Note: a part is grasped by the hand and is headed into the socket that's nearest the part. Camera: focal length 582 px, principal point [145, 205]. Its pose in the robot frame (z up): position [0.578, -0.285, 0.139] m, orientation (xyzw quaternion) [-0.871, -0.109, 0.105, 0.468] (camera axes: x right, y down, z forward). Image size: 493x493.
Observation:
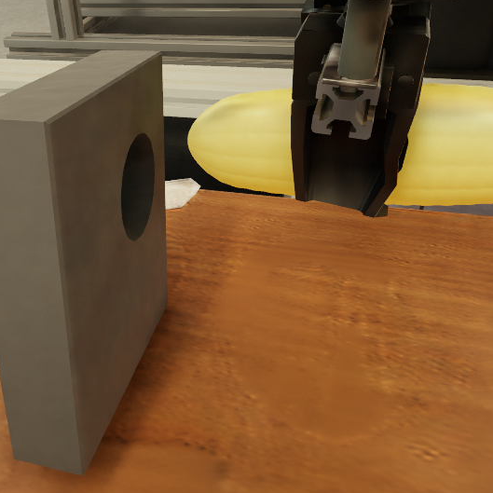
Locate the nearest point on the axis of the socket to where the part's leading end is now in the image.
[171, 189]
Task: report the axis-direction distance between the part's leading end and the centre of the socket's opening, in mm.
9.1 mm
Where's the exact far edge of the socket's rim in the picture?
[154, 185]
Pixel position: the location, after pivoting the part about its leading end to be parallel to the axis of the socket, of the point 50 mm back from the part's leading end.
[369, 150]
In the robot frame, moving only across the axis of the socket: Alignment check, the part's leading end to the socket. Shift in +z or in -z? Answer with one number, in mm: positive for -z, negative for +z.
4.5
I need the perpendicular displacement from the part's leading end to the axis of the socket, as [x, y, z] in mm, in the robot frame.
[0.0, -21.1, -4.5]
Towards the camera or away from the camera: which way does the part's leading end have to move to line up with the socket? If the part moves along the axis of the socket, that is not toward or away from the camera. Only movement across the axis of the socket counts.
towards
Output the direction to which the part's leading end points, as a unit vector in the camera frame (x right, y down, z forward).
[-0.94, -0.06, 0.34]
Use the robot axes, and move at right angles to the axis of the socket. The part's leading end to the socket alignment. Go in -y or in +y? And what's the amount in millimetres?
-y, 21.1 mm
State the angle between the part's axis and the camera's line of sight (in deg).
74 deg
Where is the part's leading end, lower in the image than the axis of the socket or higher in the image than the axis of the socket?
higher
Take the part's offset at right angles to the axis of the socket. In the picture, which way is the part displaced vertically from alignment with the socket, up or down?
Up
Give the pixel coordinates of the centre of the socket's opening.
[139, 186]
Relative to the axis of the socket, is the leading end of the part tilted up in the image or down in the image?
down
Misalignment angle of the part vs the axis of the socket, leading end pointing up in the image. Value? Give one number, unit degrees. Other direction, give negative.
-2
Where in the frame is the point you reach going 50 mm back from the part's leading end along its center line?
[371, 143]
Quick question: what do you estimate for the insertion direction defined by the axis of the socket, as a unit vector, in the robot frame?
[-1.00, 0.00, 0.00]
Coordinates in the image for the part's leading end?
[188, 139]
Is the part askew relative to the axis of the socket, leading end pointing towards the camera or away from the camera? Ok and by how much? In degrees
away, 3 deg
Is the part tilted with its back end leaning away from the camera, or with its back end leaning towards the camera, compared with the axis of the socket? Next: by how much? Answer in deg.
towards, 3 deg
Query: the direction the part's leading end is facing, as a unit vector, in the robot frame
[-1.00, 0.03, -0.06]
